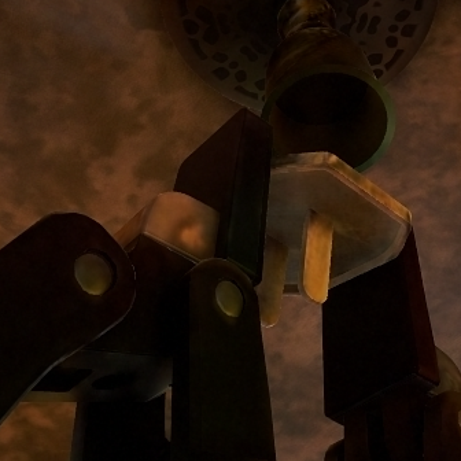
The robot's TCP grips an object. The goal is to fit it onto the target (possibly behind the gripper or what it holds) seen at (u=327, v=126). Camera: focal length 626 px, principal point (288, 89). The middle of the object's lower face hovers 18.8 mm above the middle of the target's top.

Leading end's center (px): (297, 224)
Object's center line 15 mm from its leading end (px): (289, 292)
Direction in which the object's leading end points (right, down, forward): [0.11, -0.66, 0.75]
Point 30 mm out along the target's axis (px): (346, 216)
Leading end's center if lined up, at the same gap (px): (338, 177)
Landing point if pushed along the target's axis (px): (292, 168)
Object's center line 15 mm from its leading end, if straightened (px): (303, 280)

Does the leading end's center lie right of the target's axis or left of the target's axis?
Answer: Left

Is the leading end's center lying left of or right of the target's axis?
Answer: Left

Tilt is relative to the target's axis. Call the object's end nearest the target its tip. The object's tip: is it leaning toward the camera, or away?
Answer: toward

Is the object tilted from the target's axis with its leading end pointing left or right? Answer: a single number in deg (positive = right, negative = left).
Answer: 11.3

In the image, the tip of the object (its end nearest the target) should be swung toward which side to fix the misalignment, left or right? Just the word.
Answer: left

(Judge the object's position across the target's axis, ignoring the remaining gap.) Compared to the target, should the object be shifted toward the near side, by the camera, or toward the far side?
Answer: Toward the near side, 10 mm.
